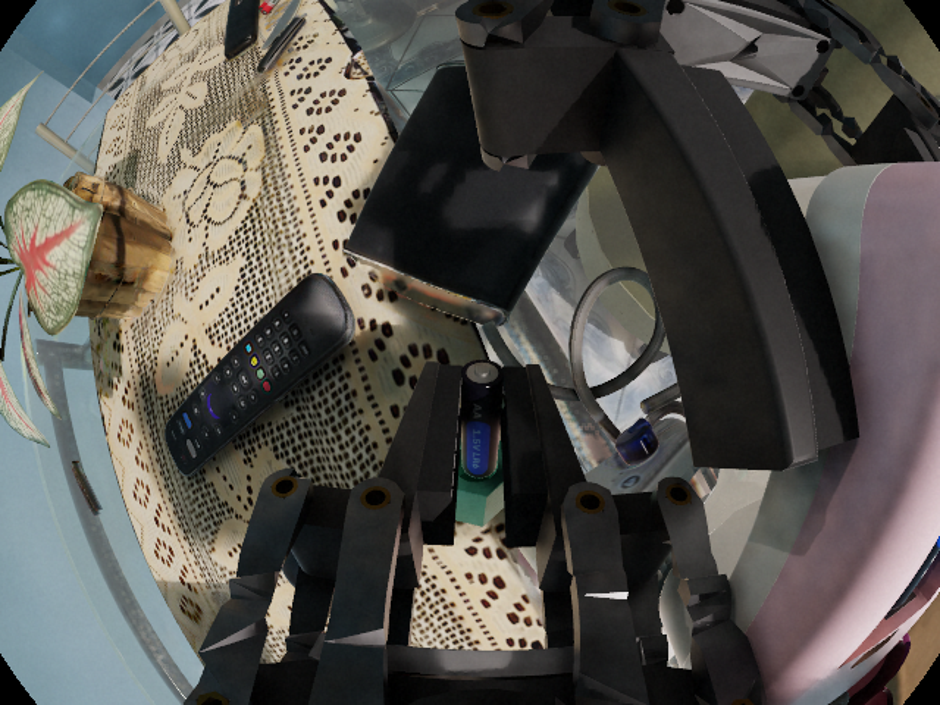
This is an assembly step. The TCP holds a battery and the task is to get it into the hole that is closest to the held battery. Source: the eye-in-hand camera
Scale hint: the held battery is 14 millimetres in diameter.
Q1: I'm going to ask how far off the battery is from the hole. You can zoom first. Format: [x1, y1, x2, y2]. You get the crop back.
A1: [410, 350, 590, 530]
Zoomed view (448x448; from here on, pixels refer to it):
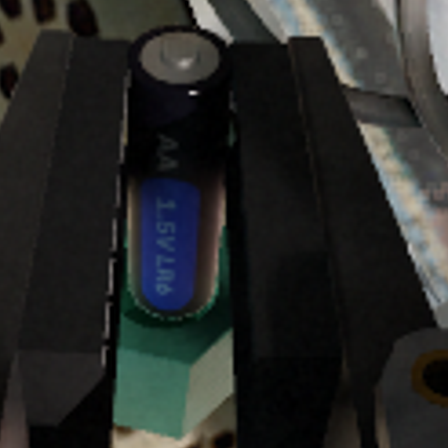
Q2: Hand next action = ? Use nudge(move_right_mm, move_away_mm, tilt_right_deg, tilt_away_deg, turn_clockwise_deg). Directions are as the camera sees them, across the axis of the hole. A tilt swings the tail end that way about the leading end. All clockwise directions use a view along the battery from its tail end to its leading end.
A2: nudge(-1.6, 2.2, 2, -3, 0)
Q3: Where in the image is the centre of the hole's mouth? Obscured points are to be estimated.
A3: (162, 281)
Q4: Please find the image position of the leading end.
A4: (172, 285)
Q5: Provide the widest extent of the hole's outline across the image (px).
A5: 111 px
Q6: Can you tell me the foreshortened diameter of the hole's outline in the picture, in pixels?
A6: 92 px
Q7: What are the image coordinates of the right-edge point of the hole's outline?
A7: (218, 285)
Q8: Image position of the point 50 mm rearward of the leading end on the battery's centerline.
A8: (179, 49)
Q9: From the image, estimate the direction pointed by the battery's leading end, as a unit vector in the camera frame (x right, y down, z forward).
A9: [0.00, 0.80, 0.61]
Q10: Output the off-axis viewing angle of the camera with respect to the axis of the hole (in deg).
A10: 33 degrees
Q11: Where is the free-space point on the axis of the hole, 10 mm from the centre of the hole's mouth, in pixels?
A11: (165, 247)
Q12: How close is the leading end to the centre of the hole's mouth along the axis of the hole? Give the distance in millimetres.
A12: 2.5 mm
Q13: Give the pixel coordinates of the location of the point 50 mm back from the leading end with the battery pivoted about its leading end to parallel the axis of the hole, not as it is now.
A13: (190, 66)
